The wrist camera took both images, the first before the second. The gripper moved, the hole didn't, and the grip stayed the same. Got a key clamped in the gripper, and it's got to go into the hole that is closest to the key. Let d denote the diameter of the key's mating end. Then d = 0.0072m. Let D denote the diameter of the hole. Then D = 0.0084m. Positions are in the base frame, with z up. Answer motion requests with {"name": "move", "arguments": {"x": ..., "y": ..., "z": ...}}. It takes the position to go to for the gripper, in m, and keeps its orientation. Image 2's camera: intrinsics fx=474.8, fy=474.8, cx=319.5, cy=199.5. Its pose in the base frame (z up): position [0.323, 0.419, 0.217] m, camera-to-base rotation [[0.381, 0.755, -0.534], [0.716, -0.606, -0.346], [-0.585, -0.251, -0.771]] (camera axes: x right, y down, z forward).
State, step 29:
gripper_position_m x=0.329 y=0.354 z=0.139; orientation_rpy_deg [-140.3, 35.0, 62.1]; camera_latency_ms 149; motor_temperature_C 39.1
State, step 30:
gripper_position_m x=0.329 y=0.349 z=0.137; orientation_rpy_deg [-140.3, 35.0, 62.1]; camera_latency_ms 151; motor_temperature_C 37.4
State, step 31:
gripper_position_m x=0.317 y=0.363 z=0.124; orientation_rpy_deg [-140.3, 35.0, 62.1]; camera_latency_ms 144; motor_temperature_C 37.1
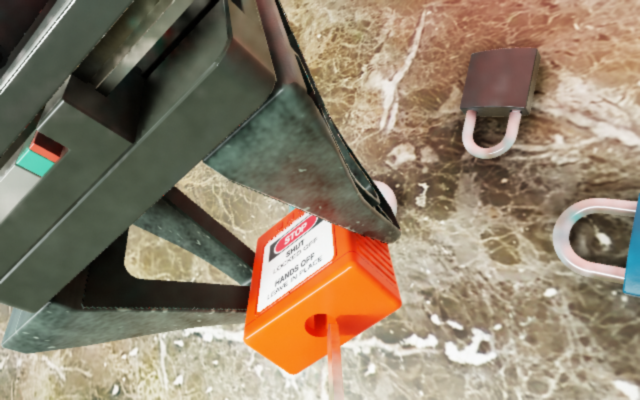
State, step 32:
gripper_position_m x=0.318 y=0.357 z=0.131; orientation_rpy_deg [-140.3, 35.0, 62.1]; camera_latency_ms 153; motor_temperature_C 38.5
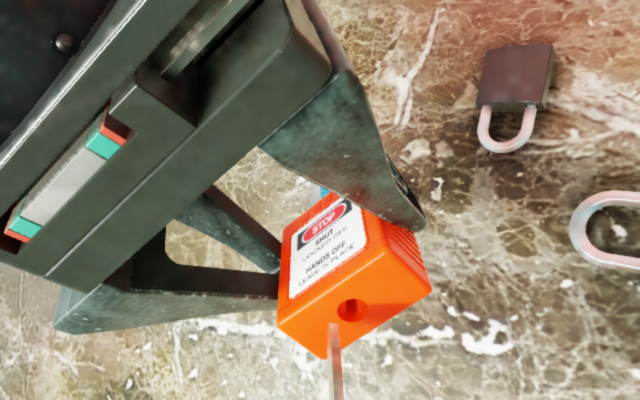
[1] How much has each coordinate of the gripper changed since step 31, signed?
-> x=0.001 y=-0.006 z=0.007

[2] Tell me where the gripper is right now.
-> x=0.318 y=0.357 z=0.131

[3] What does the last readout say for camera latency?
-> 153 ms
